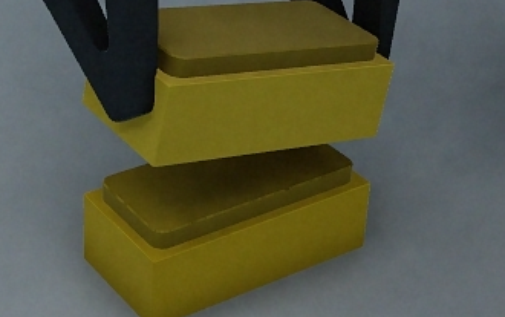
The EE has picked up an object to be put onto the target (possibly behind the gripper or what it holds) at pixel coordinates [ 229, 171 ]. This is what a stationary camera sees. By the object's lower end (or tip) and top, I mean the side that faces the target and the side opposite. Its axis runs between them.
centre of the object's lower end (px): (231, 120)
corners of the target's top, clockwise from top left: (95, 177), (290, 116), (360, 164), (157, 235)
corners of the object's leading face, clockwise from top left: (81, 102), (294, 81), (376, 137), (153, 167)
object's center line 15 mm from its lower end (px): (243, 61)
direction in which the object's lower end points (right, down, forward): [-0.16, 0.93, 0.34]
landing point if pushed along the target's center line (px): (227, 179)

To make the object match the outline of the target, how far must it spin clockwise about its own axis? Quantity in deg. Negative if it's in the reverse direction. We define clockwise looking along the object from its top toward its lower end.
-1

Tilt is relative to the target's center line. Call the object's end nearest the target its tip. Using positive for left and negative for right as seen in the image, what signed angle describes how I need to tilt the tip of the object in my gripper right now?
-8°

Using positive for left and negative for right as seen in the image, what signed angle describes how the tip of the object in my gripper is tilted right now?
8°

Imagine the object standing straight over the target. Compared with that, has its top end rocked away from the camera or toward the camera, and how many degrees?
Away from the camera, 6 degrees.

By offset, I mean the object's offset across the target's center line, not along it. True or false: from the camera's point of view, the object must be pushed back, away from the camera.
True
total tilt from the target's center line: 10°
